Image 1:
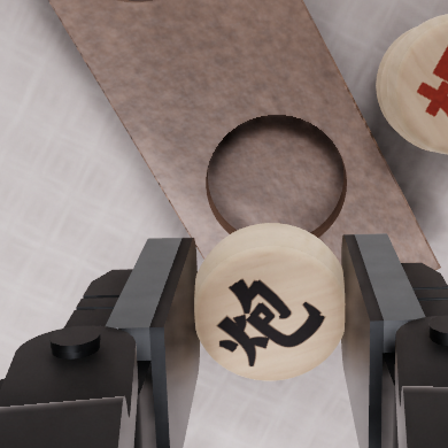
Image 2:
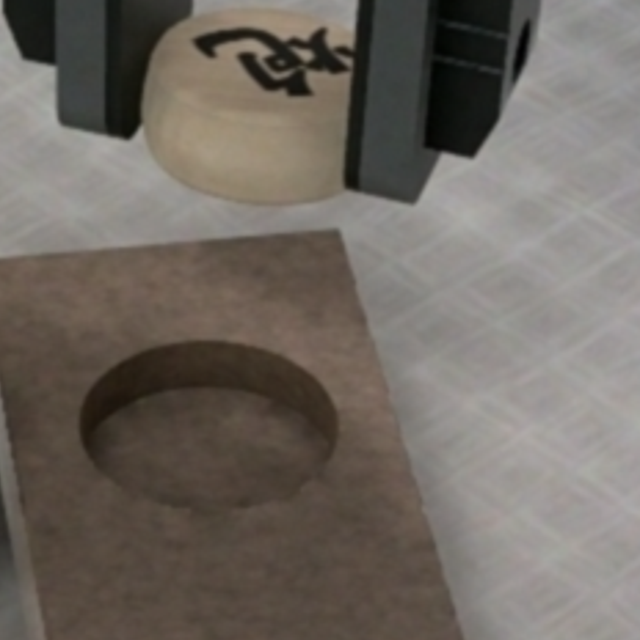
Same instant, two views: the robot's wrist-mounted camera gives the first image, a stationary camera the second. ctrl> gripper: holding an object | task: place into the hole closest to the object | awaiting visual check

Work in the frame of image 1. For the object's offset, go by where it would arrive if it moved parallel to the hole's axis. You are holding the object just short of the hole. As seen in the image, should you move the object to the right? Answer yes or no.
Yes

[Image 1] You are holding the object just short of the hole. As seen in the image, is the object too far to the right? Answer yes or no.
No

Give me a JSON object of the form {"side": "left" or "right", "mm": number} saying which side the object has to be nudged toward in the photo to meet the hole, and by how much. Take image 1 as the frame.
{"side": "right", "mm": 2.1}

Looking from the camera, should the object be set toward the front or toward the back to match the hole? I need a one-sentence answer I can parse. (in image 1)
It should be set toward the front.

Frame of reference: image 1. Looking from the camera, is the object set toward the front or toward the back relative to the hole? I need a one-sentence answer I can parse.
It is set toward the back.

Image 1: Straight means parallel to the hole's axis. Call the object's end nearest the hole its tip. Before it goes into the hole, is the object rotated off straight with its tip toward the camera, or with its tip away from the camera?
It's rotated with its tip toward the camera.

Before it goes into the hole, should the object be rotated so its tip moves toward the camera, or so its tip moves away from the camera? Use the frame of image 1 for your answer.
It should be rotated so its tip moves away from the camera.
